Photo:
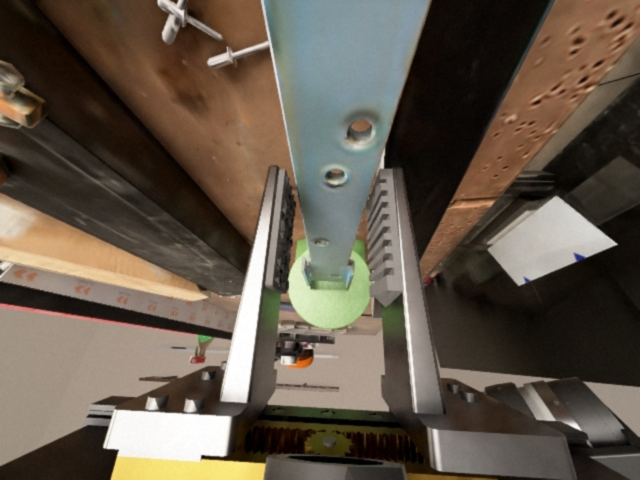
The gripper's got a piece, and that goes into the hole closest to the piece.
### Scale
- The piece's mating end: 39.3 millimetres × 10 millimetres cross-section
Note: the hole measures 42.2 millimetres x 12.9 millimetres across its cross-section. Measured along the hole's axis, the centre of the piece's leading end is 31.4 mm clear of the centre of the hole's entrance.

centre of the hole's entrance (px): (329, 283)
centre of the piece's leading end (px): (328, 282)
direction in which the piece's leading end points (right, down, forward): [0.03, 0.41, 0.91]
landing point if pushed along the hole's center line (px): (329, 283)
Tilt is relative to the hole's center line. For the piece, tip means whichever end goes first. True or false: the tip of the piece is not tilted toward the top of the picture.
True
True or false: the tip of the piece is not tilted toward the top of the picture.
True
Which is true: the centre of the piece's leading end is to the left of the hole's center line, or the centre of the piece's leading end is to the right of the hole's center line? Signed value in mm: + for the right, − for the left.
-0.6
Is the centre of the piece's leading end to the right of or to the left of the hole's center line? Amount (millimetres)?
0.6 mm left
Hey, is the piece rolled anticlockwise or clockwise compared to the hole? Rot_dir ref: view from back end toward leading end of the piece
clockwise
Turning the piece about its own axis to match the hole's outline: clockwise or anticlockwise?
anticlockwise
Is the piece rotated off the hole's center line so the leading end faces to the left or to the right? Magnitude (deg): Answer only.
1° left
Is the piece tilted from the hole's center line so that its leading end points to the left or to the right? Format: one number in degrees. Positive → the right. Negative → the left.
-1
